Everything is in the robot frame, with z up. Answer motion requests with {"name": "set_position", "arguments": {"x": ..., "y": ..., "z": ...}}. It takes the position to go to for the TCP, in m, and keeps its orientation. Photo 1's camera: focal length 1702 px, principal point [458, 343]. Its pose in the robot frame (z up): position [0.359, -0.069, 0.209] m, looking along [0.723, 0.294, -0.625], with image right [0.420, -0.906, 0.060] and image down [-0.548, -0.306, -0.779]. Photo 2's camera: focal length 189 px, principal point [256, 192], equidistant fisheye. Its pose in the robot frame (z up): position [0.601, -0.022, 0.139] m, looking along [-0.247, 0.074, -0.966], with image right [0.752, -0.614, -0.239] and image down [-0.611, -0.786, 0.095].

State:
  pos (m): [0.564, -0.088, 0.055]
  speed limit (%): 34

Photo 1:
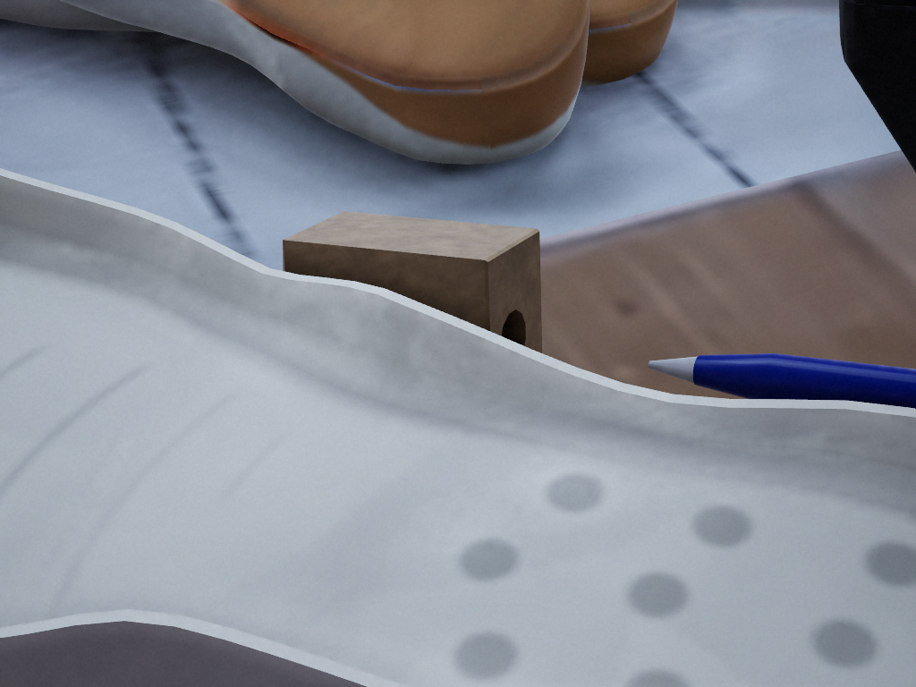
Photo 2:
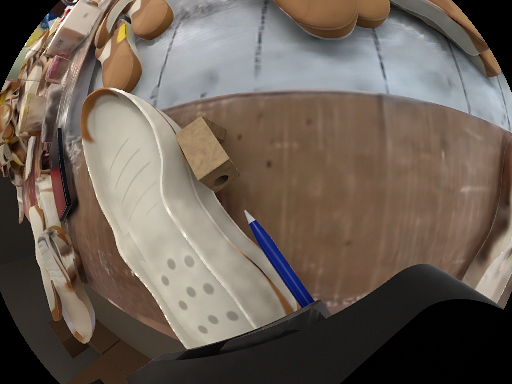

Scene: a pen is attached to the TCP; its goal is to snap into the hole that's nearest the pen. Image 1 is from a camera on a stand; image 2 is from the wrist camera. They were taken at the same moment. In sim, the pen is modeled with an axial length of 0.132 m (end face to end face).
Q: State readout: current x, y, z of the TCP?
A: [0.564, -0.088, 0.055]
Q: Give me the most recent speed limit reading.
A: 34%
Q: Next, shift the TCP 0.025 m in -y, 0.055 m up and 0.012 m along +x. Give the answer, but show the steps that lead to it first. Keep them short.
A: Now at [0.564, -0.088, 0.055]
Move by [0.012, -0.025, 0.055]
x: 0.564 + 0.012 = 0.576
y: -0.088 - 0.025 = -0.113
z: 0.055 + 0.055 = 0.110
Answer: {"name": "set_position", "arguments": {"x": 0.576, "y": -0.113, "z": 0.110}}
